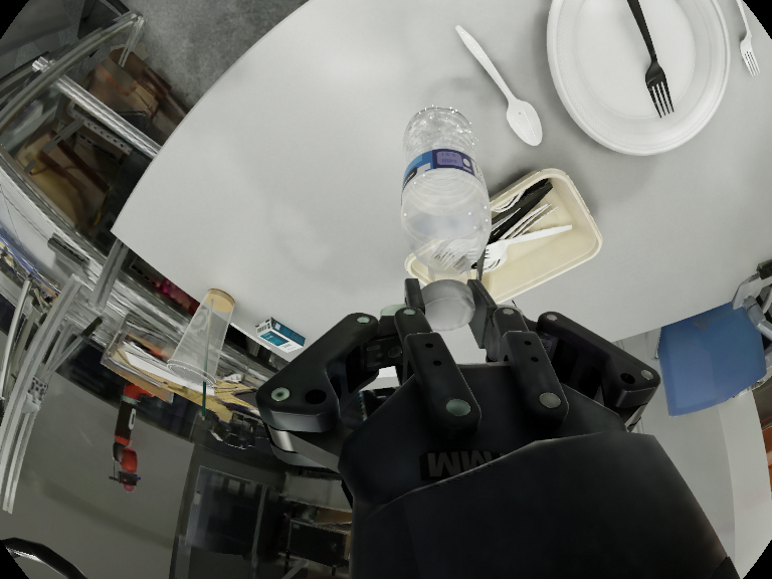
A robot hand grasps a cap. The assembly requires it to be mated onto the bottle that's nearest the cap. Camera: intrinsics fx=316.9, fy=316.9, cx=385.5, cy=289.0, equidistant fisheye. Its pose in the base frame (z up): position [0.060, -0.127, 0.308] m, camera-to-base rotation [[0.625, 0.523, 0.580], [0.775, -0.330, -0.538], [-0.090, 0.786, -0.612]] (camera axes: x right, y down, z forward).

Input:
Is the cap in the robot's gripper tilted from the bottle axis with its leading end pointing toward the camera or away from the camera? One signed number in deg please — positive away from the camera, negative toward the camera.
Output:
2
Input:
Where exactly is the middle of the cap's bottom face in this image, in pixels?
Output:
(444, 297)
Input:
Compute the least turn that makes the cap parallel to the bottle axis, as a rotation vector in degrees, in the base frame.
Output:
[6, -1, 0]
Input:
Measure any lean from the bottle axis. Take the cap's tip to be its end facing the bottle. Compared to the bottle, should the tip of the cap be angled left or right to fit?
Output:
Right.
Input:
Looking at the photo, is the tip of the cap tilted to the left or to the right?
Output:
To the left.
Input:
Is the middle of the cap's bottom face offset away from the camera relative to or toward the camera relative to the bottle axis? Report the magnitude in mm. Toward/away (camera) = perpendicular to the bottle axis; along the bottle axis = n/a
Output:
Toward, 2.9 mm
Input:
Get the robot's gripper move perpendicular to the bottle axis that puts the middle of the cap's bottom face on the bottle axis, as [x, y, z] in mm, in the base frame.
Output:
[4.2, 1.8, 0.0]
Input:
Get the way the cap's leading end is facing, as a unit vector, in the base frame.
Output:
[-0.02, -0.10, -0.99]
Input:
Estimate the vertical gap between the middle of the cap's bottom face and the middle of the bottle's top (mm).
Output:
14.6 mm
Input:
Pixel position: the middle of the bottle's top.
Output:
(450, 279)
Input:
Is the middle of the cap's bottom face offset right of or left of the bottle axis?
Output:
Left
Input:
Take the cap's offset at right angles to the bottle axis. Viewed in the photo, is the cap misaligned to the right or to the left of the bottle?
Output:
Left
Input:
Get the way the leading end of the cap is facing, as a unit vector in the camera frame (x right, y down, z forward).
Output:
[0.00, -0.76, 0.65]
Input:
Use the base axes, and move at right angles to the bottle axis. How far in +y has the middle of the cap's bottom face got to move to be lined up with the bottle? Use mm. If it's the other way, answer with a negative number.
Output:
1.8
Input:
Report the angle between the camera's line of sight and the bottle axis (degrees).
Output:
50°
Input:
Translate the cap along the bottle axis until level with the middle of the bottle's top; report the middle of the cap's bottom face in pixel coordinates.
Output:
(443, 276)
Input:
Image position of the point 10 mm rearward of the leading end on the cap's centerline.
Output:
(446, 312)
